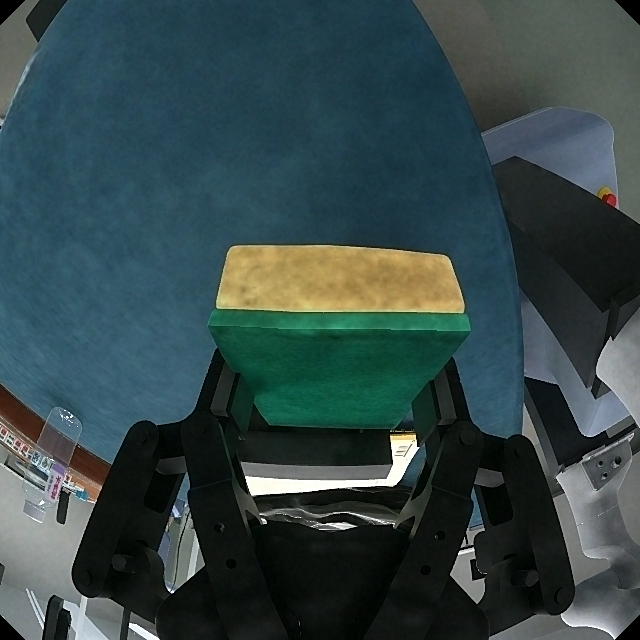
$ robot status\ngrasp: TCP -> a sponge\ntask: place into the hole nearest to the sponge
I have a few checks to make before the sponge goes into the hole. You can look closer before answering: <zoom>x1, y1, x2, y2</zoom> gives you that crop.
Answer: <zoom>140, 120, 530, 510</zoom>
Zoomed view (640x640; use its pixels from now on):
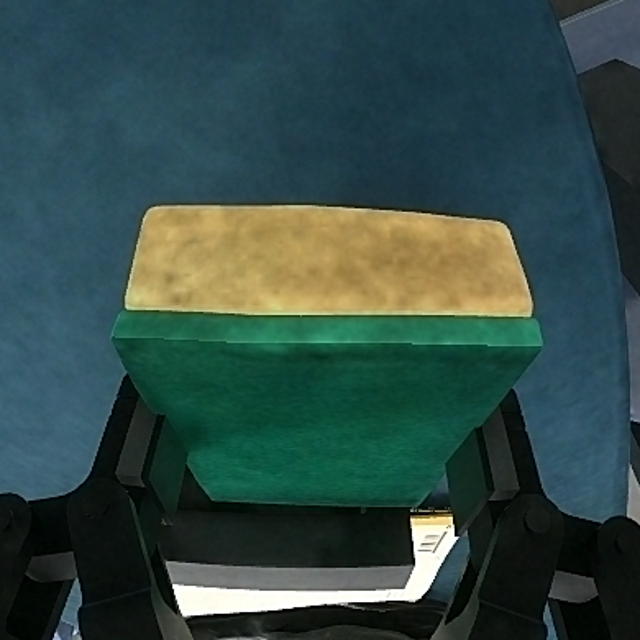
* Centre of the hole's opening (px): (257, 473)
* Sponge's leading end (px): (315, 469)
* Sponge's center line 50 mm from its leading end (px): (318, 406)
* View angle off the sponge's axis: 17 degrees
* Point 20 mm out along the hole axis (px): (251, 438)
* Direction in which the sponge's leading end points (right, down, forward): [0.02, 0.55, 0.83]
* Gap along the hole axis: 4.9 mm
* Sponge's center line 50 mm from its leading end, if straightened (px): (314, 360)
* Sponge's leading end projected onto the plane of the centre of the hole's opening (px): (315, 476)
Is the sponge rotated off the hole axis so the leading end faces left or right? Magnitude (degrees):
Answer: Right, 1 degree
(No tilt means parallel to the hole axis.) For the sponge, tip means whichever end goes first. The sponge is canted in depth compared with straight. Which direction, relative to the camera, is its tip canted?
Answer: Away from the camera
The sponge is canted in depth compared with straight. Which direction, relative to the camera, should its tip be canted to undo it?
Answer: Toward the camera
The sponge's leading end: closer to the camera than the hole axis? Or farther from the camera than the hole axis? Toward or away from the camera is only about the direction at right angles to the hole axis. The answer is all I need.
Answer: Closer
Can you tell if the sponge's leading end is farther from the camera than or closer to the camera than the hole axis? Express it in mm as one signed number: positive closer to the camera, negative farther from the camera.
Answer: 3.5
